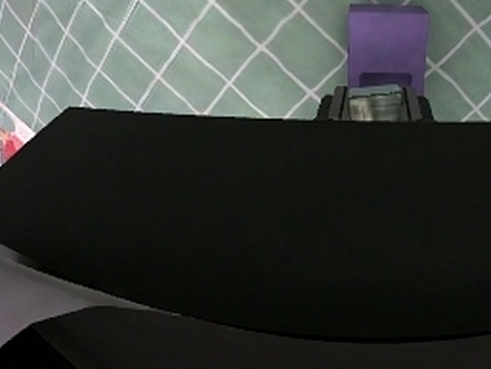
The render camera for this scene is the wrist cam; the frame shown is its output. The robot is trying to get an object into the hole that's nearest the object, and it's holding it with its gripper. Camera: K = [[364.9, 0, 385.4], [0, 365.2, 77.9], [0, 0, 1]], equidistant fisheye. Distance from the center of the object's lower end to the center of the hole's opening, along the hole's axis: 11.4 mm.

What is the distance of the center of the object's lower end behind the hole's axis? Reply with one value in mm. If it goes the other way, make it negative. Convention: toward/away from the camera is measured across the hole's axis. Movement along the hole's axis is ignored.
+2.5
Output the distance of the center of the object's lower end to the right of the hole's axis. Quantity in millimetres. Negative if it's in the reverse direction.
-6.9
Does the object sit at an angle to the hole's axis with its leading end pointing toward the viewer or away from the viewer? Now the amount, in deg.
Away, 7°
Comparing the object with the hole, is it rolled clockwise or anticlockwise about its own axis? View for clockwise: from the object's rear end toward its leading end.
Anticlockwise
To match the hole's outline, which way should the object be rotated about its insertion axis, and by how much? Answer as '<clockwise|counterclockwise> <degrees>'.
clockwise 7
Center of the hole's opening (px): (385, 90)
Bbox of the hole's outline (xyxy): [358, 72, 412, 108]
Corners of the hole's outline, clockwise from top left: (359, 72), (412, 73), (409, 108), (358, 107)
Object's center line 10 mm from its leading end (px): (376, 108)
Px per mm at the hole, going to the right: 1.6
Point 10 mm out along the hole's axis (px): (386, 97)
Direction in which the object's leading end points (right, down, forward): [-0.07, -0.24, 0.97]
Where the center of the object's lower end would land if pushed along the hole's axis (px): (374, 96)
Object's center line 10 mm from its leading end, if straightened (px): (376, 110)
